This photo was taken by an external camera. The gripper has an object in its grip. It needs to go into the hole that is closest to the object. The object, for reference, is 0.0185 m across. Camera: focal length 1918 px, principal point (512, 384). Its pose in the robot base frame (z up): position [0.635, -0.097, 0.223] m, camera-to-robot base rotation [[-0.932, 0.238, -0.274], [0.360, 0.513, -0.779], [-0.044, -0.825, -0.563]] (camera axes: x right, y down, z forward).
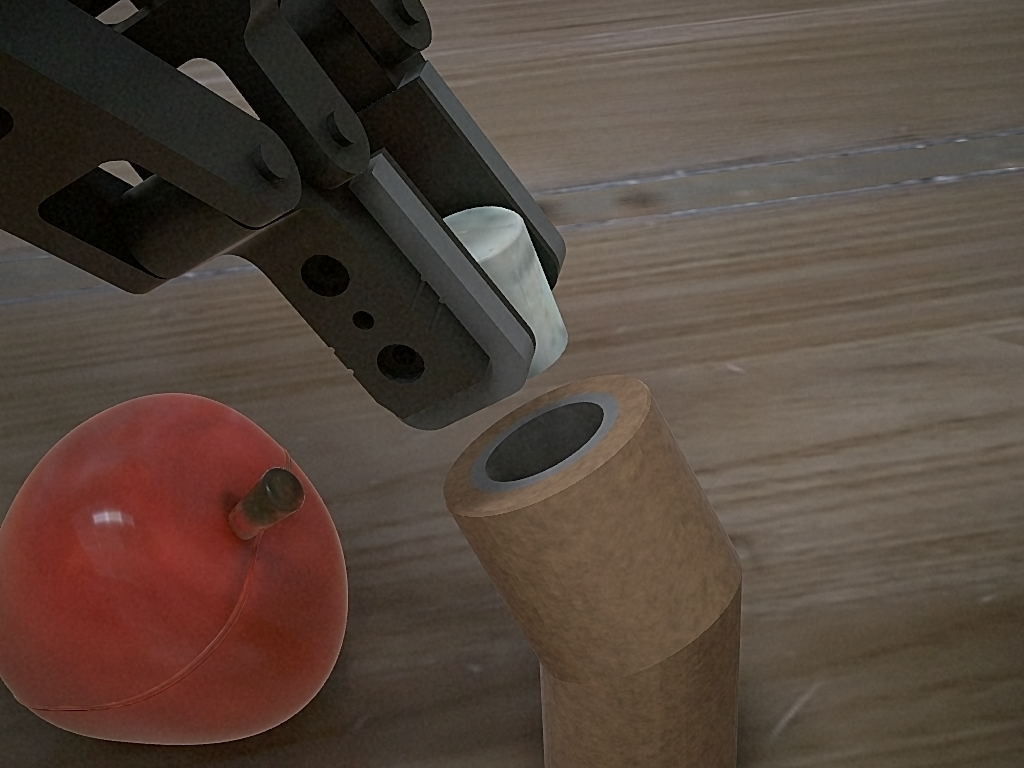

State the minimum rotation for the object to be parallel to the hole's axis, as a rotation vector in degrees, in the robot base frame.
[12, 8, -2]
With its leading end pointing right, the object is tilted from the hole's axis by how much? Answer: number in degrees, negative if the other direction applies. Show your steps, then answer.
Leading end at (505, 351)
10 mm back along its center line: (486, 294)
If it were straight, that would be at (473, 294)
The difference has a component of 11.5 px right
At about 7.04 px/mm, that's 11.5 / 7.04 = 1.6 mm
Its tail end leans asin(1.6 / 10) = 9° that way, so its leading end points left
Answer: -9
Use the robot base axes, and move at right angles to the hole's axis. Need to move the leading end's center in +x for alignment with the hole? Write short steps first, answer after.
Move right ≈ -1.6 mm, along [-0.93, 0.06, 0.37]
Move away from the camera ≈ 0.3 mm, along [-0.17, -0.95, -0.26]
x: -1.6 × -0.93 + 0.3 × -0.17 = 1.4 mm
Answer: Yes
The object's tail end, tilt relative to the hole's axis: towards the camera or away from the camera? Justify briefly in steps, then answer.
If it were straight, the object would be seen about 70° from end-on
It's seen about 59° from end-on
Its tail end leans 70 - 59 = 11° towards the camera, so its leading end points away from the camera
Answer: Towards
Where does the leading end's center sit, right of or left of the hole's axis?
Right
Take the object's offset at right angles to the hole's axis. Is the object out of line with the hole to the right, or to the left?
right
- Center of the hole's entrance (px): (544, 441)
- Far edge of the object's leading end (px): (491, 322)
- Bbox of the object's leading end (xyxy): [444, 315, 567, 389]
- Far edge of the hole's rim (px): (531, 419)
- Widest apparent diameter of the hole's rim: 133 px
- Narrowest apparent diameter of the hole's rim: 52 px
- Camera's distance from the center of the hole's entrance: 28.3 cm
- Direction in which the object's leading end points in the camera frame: [0.27, 0.80, 0.53]
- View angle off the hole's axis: 67°
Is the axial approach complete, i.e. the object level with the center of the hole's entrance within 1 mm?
No
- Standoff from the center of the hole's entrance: 15.3 mm
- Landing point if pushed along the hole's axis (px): (554, 436)
